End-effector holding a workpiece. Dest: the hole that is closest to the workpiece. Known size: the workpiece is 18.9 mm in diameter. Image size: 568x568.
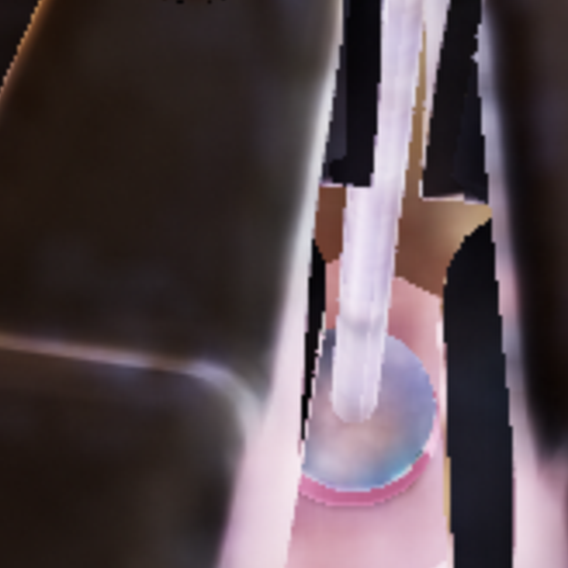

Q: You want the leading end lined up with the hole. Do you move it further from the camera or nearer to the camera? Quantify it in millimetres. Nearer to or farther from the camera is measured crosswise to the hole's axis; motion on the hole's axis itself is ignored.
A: 0 mm
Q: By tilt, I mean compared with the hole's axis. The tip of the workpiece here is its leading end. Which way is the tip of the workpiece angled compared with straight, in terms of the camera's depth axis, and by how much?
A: Away from the camera, 5.2°
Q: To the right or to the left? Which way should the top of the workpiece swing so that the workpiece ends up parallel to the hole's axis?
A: Left
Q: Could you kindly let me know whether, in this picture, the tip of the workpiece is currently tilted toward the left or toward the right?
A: The tip is tilted toward the left.
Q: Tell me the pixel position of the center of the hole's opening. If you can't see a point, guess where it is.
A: (351, 417)
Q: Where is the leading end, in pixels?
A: (353, 408)
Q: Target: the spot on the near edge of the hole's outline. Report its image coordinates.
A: (352, 507)
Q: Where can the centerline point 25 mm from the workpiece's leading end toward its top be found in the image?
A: (363, 303)
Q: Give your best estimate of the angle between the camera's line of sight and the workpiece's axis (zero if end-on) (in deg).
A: 24.0 deg
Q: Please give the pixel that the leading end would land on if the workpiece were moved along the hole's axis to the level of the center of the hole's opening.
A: (353, 418)
